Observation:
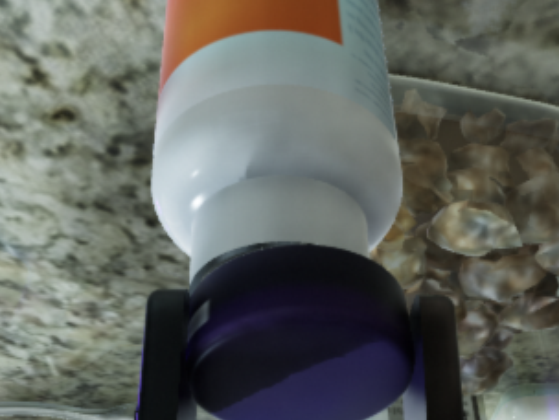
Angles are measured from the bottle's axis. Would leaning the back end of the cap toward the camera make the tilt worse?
Yes
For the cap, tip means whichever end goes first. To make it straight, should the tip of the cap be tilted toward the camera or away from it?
The tip should be tilted 5.2° toward the camera.
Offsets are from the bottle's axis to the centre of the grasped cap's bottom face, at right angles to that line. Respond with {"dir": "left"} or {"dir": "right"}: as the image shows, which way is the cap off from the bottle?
{"dir": "right"}
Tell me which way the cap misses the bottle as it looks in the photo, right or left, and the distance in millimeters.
Right, 2.8 millimeters
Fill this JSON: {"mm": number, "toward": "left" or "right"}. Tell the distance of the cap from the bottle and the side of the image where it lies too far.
{"mm": 2.8, "toward": "right"}
